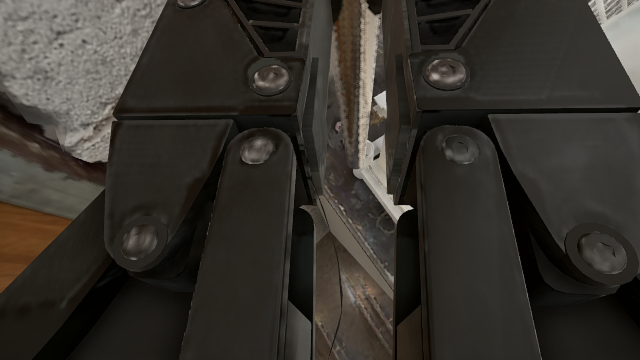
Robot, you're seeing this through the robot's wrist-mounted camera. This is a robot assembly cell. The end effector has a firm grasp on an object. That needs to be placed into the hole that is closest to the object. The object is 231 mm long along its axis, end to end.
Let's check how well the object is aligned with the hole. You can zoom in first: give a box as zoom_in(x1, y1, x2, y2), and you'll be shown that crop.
zoom_in(300, 120, 400, 220)
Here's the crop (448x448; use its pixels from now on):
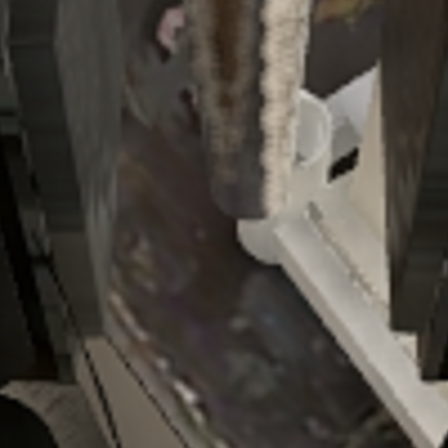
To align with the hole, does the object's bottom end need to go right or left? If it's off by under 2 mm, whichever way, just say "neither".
Right
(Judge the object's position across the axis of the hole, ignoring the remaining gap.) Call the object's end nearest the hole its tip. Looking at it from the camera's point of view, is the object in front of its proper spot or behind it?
front
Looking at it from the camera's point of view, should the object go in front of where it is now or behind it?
behind
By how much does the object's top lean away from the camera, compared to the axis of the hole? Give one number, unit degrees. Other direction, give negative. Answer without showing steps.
-11
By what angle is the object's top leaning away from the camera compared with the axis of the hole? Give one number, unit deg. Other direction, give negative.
-11
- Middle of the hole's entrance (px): (282, 129)
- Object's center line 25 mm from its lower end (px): (249, 152)
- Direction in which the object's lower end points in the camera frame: [0.11, 0.15, 0.98]
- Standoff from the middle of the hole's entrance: 0.0133 m
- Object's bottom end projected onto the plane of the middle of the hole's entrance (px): (250, 208)
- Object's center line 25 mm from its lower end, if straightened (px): (249, 125)
